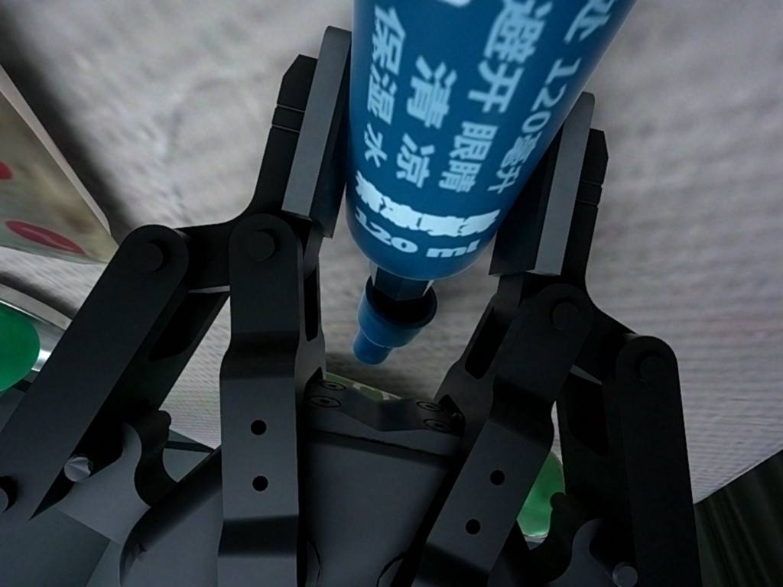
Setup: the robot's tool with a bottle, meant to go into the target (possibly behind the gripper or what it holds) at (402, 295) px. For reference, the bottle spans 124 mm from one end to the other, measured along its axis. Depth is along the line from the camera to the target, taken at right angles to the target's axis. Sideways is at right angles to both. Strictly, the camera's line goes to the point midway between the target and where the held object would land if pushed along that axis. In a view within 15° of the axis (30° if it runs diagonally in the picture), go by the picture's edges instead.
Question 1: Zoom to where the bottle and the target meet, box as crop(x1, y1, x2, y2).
crop(220, 30, 590, 400)
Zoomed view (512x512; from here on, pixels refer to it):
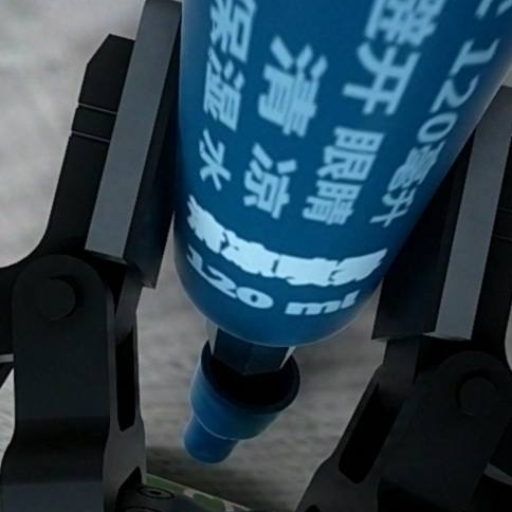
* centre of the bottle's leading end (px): (251, 336)
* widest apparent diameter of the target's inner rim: 90 px
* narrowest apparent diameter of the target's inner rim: 68 px
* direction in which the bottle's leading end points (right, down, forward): [-0.14, 0.50, 0.85]
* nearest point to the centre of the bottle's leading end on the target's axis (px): (269, 338)
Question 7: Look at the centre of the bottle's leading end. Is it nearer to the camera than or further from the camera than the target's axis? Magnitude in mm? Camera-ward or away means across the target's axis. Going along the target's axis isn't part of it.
nearer, 2.4 mm
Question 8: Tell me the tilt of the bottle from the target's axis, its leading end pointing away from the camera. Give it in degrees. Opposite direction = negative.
9
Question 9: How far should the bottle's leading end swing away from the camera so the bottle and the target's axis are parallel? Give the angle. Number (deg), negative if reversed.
-9
